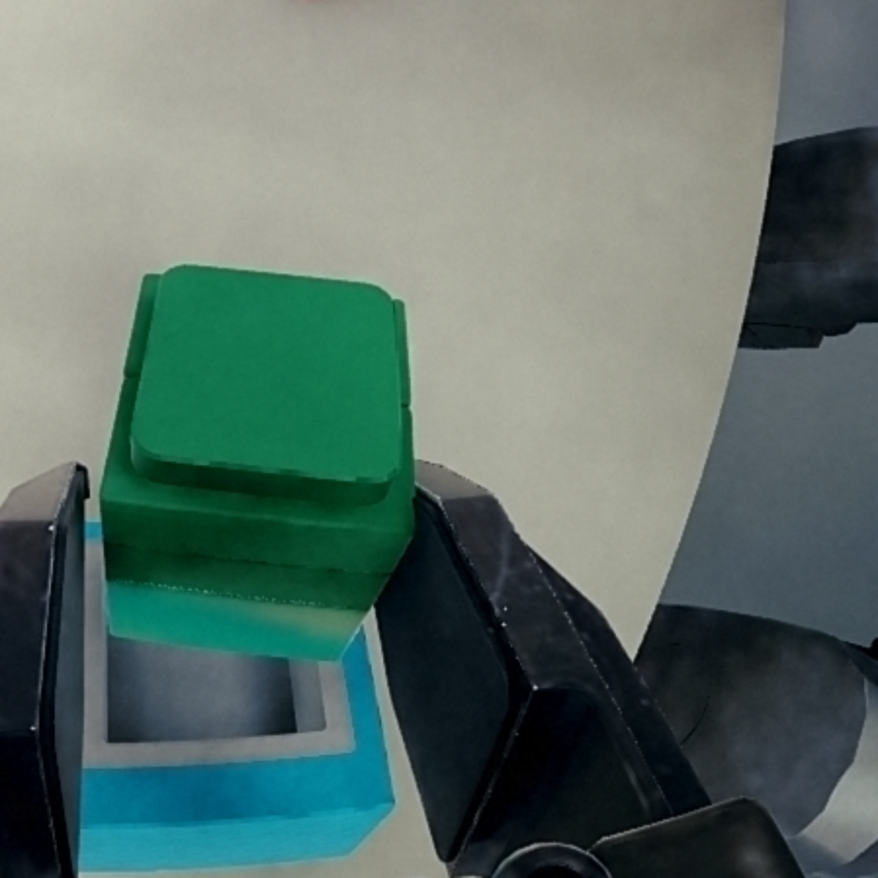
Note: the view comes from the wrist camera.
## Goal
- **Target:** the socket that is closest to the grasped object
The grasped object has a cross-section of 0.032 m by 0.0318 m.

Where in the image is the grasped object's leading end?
[237, 549]
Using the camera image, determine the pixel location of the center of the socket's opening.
[209, 641]
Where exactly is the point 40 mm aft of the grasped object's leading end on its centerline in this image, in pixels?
[270, 380]
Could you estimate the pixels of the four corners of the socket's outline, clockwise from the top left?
[101, 557], [299, 548], [328, 730], [102, 743]
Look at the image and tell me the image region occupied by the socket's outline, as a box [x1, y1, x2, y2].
[101, 548, 328, 743]
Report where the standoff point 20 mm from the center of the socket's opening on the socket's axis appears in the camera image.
[217, 585]
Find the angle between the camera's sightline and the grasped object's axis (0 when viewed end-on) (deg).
27 degrees
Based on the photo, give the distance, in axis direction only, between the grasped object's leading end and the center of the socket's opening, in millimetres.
33 mm
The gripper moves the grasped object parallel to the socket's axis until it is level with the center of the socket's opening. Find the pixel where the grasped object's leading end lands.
[220, 651]
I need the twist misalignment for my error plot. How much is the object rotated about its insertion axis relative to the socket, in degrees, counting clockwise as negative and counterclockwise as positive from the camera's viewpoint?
-11°
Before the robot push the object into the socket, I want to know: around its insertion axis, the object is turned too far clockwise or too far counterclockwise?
Too far clockwise
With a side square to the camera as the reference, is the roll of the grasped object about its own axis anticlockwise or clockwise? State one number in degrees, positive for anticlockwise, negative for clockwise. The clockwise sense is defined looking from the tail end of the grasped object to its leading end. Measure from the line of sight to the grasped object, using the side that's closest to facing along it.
5
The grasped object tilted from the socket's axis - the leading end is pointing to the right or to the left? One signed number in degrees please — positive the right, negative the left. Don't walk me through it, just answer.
-1
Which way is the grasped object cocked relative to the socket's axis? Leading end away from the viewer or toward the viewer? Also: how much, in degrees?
Away, 7 degrees
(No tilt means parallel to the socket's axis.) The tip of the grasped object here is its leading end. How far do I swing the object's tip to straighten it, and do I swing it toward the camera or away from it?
7°, toward the camera
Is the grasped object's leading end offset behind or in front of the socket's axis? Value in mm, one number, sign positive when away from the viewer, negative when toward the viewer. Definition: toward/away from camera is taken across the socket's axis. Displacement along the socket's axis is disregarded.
-2
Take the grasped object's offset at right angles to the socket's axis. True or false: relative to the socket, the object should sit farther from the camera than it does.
True
